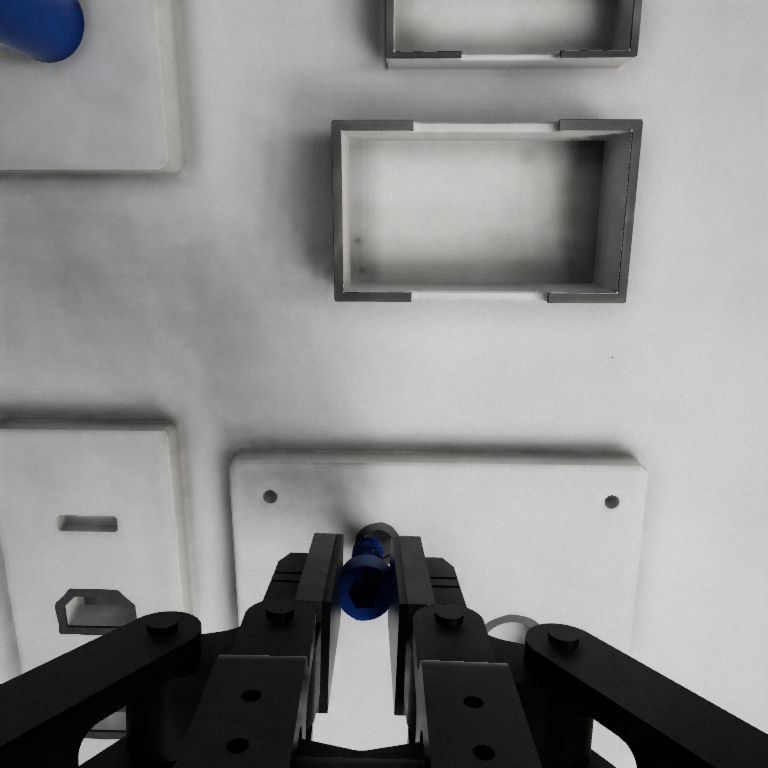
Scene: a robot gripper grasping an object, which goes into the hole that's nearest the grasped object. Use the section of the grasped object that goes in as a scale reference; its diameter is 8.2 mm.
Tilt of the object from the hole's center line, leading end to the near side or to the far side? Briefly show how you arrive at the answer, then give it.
If it were straight, the object would be seen about 29° from end-on
It's seen about 19° from end-on
Its rear end leans 29 - 19 = 10° to the near side, so its leading end points to the far side
Answer: Far side

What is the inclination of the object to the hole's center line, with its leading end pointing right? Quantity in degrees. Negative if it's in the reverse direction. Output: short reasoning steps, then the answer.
Leading end at (368, 551)
20 mm back along its center line: (365, 580)
If it were straight, that would be at (363, 593)
The difference has a component of 1.2 px right
At about 4.24 px/mm, that's 1.2 / 4.24 = 0.3 mm
Its rear end leans asin(0.3 / 20) = 1° that way, so its leading end points left
Answer: -1

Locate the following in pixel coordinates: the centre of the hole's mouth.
(378, 544)

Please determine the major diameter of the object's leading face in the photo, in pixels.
31 px

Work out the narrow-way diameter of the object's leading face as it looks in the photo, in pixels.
30 px

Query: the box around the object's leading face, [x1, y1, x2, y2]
[352, 536, 383, 566]

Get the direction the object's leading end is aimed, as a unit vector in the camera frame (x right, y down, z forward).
[0.00, -0.09, 1.00]

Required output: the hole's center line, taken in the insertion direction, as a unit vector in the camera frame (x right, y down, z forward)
[0.03, -0.25, 0.97]

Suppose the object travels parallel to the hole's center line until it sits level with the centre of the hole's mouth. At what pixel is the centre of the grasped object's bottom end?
(368, 545)

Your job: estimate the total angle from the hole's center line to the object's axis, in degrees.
10°

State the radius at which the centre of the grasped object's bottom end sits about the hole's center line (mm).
2.5 mm
